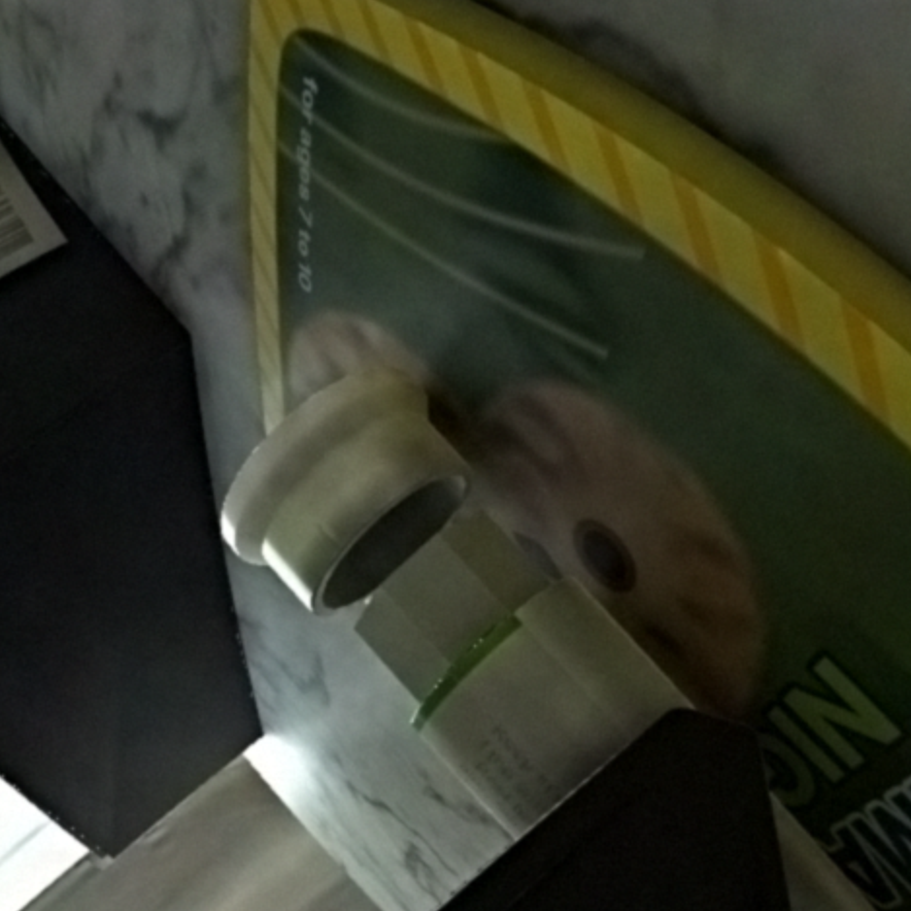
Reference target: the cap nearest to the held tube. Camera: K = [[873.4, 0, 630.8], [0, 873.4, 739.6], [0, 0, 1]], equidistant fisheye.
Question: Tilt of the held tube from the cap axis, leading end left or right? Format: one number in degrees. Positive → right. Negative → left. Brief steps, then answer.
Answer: Leading end at [423, 574]
30 mm back along its center line: [576, 743]
If it were straight, that would be at [577, 742]
The difference has a component of 1.3 px left
At about 7.73 px/mm, that's 1.3 / 7.73 = 0.2 mm
Its tail end leans asin(0.2 / 30) = 0° that way
Answer: 0
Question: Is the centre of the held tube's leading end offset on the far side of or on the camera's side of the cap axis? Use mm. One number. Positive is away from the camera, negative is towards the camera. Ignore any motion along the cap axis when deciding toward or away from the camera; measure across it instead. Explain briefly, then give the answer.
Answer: Leading end at [423, 574], cap at [394, 543]
Gap along the axis ≈ 6.4 mm
Pushed straight in, it lands at [392, 540]
Its miss has a component of 3.5 px towards the camera
Scale that way ≈ 2.08 px/mm
Offset = 3.5 / 2.08 = 1.7 mm
Answer: -1.7
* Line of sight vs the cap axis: 74°
